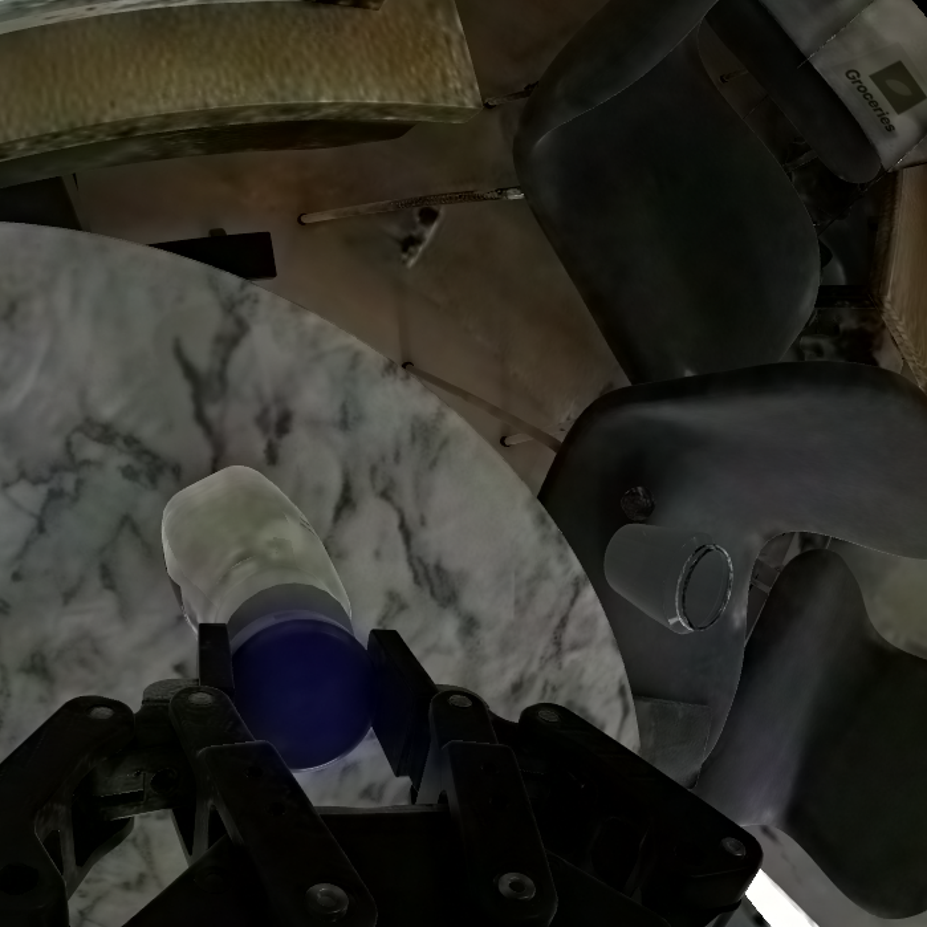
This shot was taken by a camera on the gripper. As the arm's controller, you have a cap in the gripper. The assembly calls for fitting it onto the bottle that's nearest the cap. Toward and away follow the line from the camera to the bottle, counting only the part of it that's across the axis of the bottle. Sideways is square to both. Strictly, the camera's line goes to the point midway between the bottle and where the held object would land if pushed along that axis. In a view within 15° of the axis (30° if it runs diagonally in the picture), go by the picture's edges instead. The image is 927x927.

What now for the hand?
Tilt the cap's back end 9 degrees away from the camera, pivoting on its leading end. Shift the cap 3.5 mm right and 7.0 mm towards the camera. Then guide it straight on.
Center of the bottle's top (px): (288,648)
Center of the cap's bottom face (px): (291,681)
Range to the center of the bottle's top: 17.7 cm
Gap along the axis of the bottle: 4.5 mm
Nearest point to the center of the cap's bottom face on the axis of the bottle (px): (292,654)
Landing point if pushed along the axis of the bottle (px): (288,674)
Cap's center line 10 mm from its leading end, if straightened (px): (299,697)
